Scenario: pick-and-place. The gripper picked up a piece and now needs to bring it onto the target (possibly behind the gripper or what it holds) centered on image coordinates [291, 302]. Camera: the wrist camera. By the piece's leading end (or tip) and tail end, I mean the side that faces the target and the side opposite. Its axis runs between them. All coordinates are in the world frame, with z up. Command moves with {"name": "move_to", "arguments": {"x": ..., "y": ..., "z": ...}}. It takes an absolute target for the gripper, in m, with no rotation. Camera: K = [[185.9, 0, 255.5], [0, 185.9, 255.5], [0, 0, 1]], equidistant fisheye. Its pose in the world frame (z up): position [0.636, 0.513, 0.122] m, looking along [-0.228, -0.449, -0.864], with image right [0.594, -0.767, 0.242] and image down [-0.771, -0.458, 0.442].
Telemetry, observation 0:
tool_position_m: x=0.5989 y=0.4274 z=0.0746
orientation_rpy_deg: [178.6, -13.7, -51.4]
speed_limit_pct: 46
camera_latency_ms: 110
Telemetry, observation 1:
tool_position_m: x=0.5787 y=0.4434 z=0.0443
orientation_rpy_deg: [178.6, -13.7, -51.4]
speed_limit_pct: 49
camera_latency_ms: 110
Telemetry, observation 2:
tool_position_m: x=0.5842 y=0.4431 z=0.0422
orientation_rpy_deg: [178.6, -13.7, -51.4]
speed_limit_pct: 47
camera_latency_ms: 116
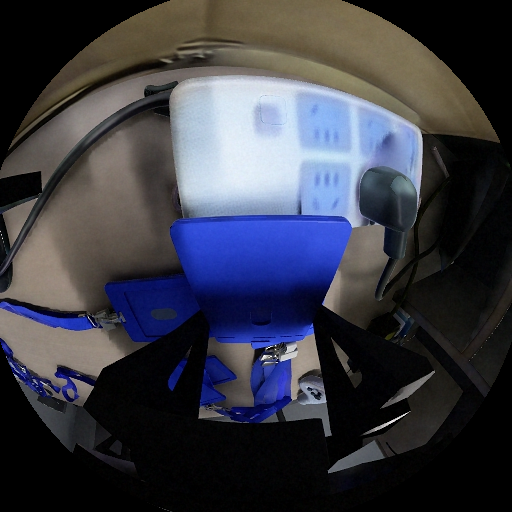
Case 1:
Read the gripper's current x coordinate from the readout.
0.5842

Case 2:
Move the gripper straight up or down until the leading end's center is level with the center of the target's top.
{"name": "move_to", "arguments": {"x": 0.5842, "y": 0.4431, "z": 0.0147}}

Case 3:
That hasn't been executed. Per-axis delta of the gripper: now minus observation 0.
x=-0.0147 y=0.0157 z=-0.0324

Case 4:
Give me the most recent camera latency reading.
116 ms
